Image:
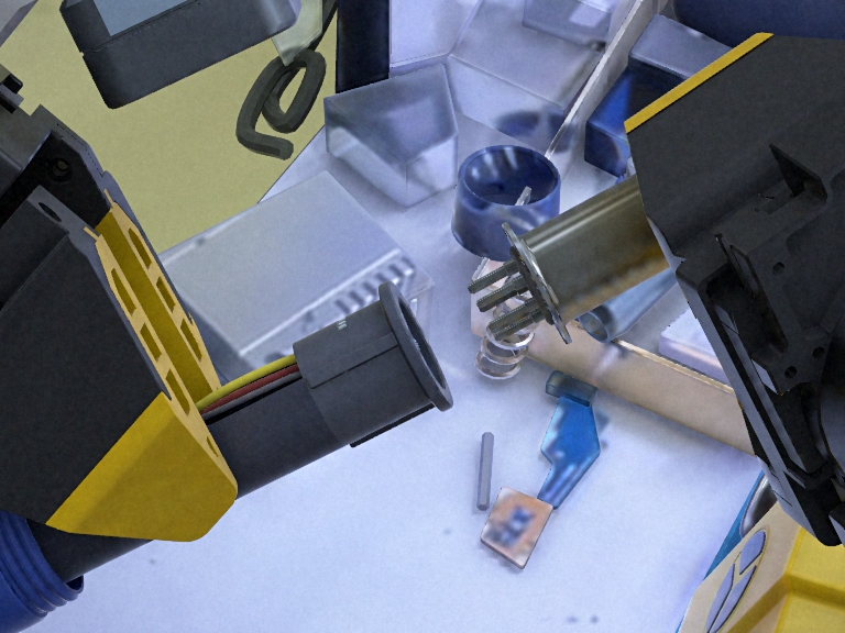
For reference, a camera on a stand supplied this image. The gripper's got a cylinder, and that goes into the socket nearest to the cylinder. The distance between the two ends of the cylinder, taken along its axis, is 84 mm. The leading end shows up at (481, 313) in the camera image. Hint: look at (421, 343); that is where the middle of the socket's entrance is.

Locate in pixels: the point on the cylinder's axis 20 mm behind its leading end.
(565, 267)
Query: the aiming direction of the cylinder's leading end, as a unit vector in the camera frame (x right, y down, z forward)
[-0.88, 0.48, 0.02]
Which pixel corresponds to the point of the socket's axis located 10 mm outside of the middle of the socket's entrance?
(463, 322)
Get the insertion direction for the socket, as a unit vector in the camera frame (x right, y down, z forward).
[-0.89, 0.45, 0.09]
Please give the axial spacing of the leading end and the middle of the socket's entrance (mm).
14
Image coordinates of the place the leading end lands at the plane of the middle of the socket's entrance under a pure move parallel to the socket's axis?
(421, 343)
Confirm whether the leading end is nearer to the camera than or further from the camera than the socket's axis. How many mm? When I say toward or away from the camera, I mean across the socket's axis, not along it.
Can't tell exactly from this view: probably between 2 mm nearer and 9 mm further. I'd look again from closer, or from another side.
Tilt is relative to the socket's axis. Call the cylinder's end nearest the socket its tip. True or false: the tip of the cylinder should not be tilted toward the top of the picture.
False
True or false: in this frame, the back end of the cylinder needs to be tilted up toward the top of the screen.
False
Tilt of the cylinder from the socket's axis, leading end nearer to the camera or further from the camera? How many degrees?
4° nearer
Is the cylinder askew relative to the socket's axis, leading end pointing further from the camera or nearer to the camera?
nearer
